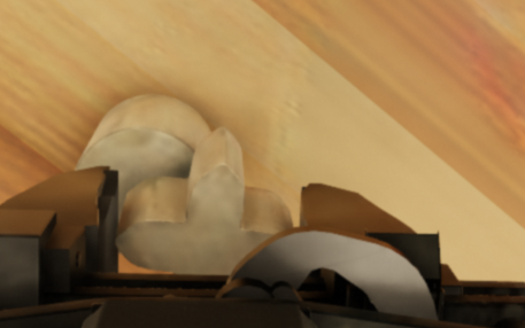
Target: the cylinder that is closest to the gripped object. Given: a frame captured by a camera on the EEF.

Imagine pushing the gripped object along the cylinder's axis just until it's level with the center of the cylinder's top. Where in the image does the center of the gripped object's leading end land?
(209, 200)

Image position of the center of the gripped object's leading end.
(209, 204)

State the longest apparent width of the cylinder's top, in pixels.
142 px

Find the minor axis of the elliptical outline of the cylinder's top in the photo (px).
132 px

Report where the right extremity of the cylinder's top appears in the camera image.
(211, 207)

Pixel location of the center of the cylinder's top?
(141, 194)

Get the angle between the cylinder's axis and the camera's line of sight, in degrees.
19.9°

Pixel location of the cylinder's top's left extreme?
(71, 181)

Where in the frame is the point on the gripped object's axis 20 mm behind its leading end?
(208, 241)

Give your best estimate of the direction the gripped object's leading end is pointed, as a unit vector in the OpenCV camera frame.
[-0.04, -0.28, 0.96]

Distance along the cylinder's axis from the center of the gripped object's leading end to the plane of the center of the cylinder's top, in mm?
2.2 mm

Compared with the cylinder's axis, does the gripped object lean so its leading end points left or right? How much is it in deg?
left, 1.2°

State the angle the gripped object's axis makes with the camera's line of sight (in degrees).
20.2°
